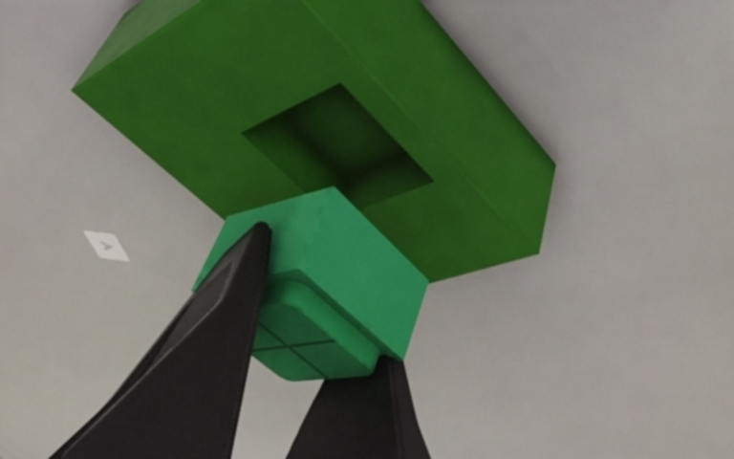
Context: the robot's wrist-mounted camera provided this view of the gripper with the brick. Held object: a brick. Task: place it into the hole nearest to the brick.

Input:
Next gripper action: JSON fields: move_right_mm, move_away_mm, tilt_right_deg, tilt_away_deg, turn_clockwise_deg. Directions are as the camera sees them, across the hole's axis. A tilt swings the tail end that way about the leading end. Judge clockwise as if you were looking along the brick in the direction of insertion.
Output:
{"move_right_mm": -5.6, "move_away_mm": 11.3, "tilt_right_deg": 1, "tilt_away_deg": -4, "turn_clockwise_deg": -3}

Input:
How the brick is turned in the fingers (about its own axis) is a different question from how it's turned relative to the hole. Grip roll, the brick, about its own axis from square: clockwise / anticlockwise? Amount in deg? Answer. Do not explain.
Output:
9.4° clockwise

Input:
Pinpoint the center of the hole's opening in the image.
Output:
[336, 156]

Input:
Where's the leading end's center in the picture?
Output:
[327, 248]

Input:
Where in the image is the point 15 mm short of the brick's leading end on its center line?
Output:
[303, 307]

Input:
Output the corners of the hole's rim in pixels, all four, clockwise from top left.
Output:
[240, 132], [340, 82], [434, 181], [333, 218]

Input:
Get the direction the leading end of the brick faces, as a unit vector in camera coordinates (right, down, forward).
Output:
[0.30, -0.79, 0.54]

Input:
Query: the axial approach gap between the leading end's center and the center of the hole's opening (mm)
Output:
33.6

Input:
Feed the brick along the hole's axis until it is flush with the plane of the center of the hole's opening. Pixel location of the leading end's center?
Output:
[369, 136]

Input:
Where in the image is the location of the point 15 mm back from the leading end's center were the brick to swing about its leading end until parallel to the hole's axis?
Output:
[305, 306]
